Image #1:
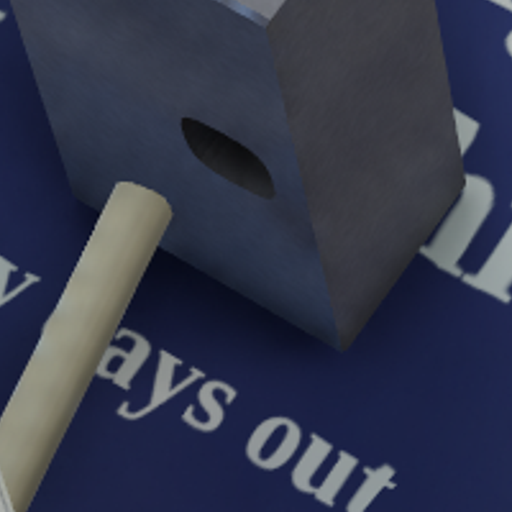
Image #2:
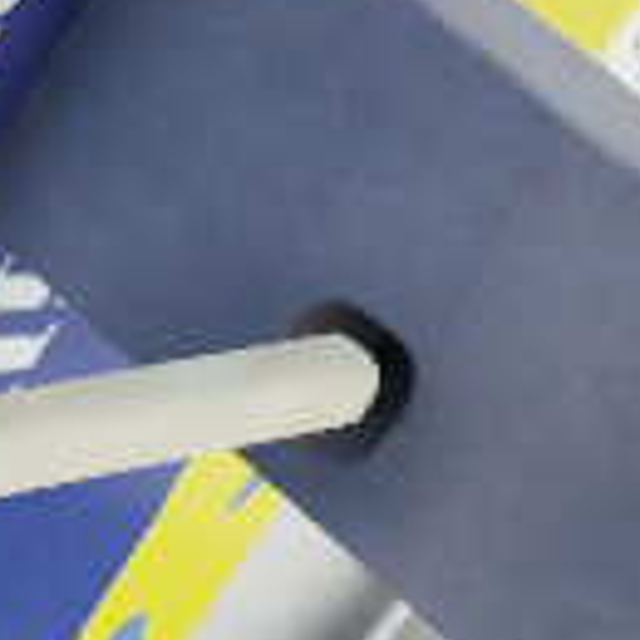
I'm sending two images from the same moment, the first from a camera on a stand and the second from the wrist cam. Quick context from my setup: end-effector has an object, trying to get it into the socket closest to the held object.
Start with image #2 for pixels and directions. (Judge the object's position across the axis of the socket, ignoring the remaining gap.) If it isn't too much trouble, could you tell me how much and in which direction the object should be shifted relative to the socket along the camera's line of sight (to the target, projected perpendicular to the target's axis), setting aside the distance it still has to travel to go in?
4.1 mm away from the camera
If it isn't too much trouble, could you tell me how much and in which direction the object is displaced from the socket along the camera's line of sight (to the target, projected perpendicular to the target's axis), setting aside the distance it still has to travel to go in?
4.1 mm toward the camera
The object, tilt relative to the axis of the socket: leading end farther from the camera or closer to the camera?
closer
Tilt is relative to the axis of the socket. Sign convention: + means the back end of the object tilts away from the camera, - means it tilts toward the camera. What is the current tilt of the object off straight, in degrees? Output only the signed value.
+10
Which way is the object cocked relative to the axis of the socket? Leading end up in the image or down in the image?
up
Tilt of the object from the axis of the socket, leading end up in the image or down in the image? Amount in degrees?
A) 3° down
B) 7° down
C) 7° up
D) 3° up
D
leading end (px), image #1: (146, 196)
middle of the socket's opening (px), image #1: (228, 158)
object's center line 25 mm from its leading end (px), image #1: (23, 443)
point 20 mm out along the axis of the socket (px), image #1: (99, 330)
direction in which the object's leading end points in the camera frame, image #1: [0.41, -0.83, 0.37]
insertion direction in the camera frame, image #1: [0.56, -0.73, 0.39]
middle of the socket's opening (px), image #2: (337, 381)
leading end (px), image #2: (343, 378)
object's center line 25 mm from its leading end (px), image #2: (106, 423)
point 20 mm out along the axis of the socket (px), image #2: (203, 393)
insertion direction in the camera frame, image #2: [0.54, -0.08, 0.84]
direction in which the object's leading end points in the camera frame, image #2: [0.67, -0.14, 0.73]
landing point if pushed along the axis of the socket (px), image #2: (393, 373)
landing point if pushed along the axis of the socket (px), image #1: (197, 128)
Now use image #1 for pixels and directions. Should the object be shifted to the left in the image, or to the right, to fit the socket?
It should be shifted to the right.
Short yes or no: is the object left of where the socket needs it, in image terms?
Yes
